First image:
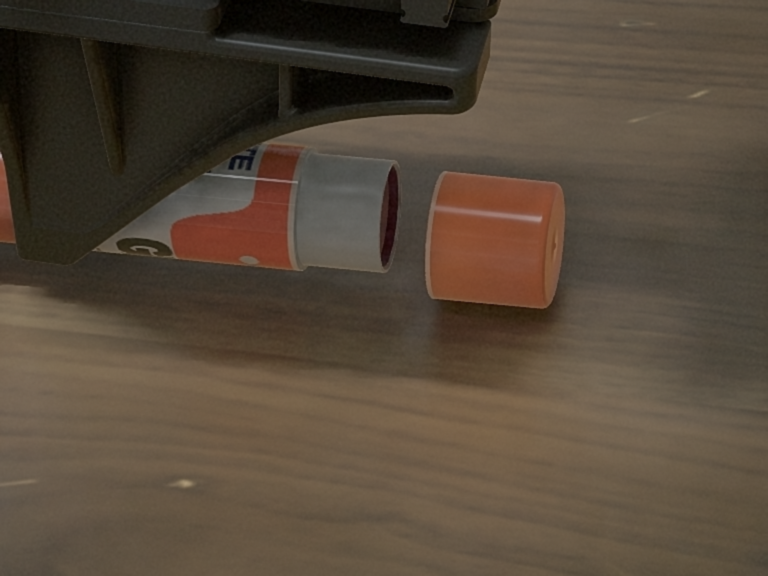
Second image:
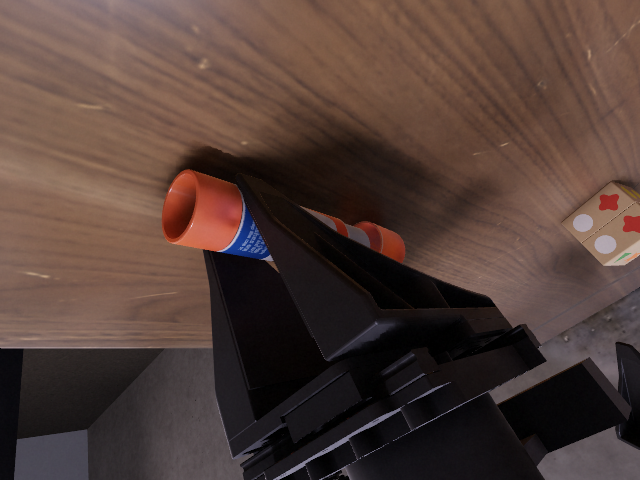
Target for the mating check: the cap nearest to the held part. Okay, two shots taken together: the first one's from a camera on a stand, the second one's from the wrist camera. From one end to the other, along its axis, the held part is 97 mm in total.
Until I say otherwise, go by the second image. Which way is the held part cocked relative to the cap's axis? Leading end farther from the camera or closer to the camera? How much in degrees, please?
0 degrees

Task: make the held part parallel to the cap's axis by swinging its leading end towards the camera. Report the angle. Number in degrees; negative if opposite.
0

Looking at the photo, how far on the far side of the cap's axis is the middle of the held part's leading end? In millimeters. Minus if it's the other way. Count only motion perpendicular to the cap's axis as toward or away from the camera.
-2.8

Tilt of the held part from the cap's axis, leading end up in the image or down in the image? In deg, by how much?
up, 1 degree

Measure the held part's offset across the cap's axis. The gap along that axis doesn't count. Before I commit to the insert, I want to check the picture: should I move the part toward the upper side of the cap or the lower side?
Move it toward the upper side in the picture.

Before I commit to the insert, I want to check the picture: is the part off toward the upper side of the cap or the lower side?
It's off toward the lower side in the picture.
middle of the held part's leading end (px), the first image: [390, 216]
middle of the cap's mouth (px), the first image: [438, 234]
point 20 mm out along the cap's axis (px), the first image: [347, 226]
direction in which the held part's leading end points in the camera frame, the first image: [0.98, 0.10, -0.18]
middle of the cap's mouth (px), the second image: [361, 245]
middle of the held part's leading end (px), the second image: [351, 249]
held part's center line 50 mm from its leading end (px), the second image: [280, 231]
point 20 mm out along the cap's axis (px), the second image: [338, 237]
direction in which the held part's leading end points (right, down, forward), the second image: [0.68, 0.18, 0.71]
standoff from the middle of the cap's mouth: 9.9 mm
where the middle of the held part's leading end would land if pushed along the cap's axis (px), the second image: [363, 253]
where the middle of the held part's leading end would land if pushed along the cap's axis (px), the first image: [436, 221]
